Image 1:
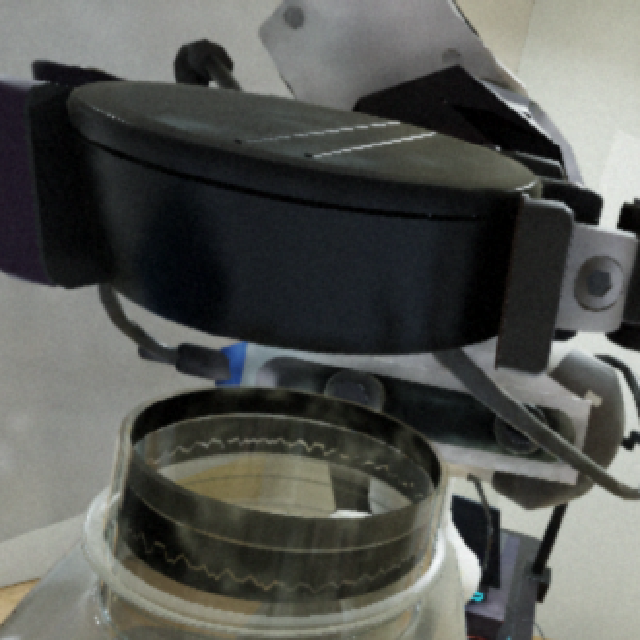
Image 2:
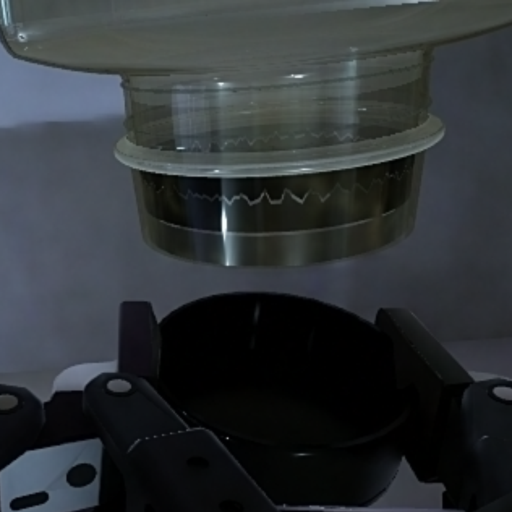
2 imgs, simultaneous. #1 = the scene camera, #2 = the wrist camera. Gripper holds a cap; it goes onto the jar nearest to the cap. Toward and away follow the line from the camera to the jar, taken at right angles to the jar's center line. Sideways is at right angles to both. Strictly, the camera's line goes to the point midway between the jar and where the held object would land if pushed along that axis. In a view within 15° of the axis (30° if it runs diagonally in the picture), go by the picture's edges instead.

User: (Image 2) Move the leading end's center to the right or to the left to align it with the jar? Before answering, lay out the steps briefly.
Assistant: Leading end at [279, 357], jar at [272, 224]
Gap along the axis ≈ 29.0 mm
Pushed straight on, it lands at [277, 219]
Its miss has a component of 4.6 px to the right
Scale that way ≈ 5.5 px/mm
Offset = 4.6 / 5.5 = 0.8 mm
So: left

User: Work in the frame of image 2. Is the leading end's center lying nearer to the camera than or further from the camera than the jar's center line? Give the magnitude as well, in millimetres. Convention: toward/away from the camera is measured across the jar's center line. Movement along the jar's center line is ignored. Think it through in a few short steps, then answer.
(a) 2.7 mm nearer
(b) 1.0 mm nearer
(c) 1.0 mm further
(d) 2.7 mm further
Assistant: Leading end at [279, 357], jar at [272, 224]
Gap along the axis ≈ 29.0 mm
Pushed straight on, it lands at [277, 219]
Its miss has a component of 4.2 px further from the camera
Scale that way ≈ 1.54 px/mm
Offset = 4.2 / 1.54 = 2.7 mm
So: d

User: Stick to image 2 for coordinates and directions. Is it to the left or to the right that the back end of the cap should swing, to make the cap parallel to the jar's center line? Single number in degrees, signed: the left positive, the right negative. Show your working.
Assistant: Leading end at [279, 357]
10 mm back along its center line: [272, 396]
If it were straight, that would be at [280, 400]
The difference has a component of 7.3 px to the left
At about 4.89 px/mm, that's 7.3 / 4.89 = 1.5 mm
Its back end leans asin(1.5 / 10) = 9° that way, so its leading end points to the right
So: -9

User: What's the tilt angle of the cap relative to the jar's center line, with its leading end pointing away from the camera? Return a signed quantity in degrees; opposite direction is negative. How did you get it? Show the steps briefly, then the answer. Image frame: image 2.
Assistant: Leading end at [279, 357]
10 mm back along its center line: [272, 396]
If it were straight, that would be at [280, 400]
The difference has a component of 3.2 px further from the camera
At about 2.41 px/mm, that's 3.2 / 2.41 = 1.3 mm
Its back end leans asin(1.3 / 10) = 7° that way, so its leading end points nearer to the camera
So: -7
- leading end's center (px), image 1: [337, 277]
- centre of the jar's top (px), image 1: [303, 443]
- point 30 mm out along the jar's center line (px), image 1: [334, 266]
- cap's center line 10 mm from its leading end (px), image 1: [337, 206]
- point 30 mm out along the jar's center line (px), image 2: [275, 368]
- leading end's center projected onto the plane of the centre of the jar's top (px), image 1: [305, 451]

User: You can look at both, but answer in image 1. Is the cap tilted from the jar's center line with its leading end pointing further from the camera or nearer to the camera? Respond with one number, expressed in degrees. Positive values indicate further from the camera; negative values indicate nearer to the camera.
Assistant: +7
